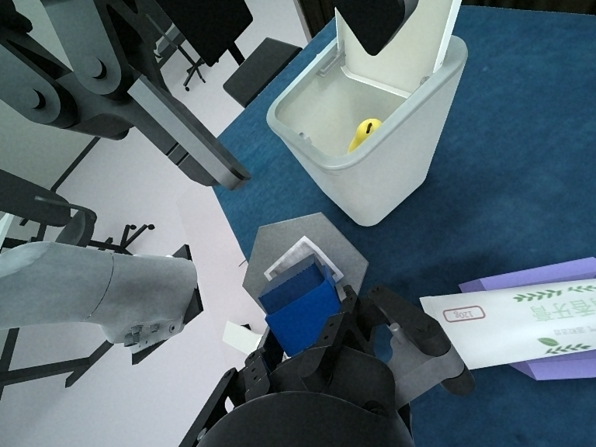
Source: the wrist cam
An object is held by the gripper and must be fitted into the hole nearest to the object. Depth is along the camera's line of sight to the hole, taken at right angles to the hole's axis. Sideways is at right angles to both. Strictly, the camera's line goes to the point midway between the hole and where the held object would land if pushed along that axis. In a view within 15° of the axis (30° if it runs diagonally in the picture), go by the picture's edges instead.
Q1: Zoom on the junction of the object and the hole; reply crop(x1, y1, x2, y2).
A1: crop(230, 210, 390, 370)
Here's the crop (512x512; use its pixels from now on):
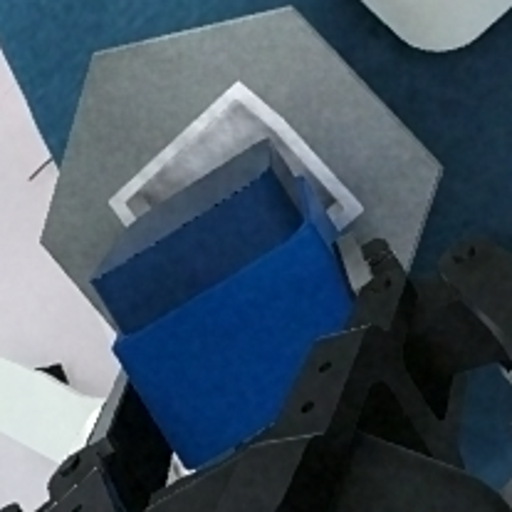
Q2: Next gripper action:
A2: Tilt the object's back end 4 degrees left and 3 degrees to the far side, pivoting on its leading end. Twist it 10 degrees counterclockwise, as seen from its back end. Move the object 9.5 mm left and 4.6 mm to the near side. Then slide it straight in.
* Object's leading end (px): (241, 243)
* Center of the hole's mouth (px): (229, 207)
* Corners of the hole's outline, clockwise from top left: (120, 206), (241, 93), (346, 208), (217, 319)
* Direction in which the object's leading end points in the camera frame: [0.08, -0.01, 1.00]
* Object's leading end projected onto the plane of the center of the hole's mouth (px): (247, 228)
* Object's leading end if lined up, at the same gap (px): (222, 220)
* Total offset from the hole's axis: 10.5 mm
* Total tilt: 5 degrees
